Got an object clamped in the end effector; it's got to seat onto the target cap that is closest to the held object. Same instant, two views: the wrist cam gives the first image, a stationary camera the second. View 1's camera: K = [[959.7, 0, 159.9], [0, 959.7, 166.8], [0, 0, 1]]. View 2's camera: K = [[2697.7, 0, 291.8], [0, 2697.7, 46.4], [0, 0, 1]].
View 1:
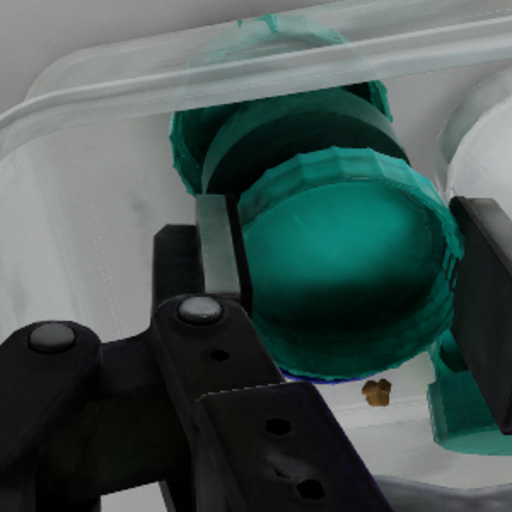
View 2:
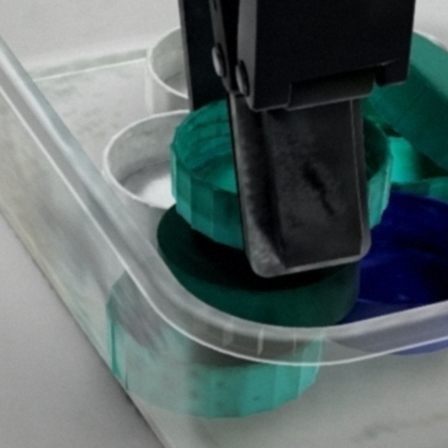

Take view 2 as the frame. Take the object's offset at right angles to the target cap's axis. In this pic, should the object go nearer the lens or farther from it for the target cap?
Nearer

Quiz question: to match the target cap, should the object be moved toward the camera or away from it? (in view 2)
Toward it

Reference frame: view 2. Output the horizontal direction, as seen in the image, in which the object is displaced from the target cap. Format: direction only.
right
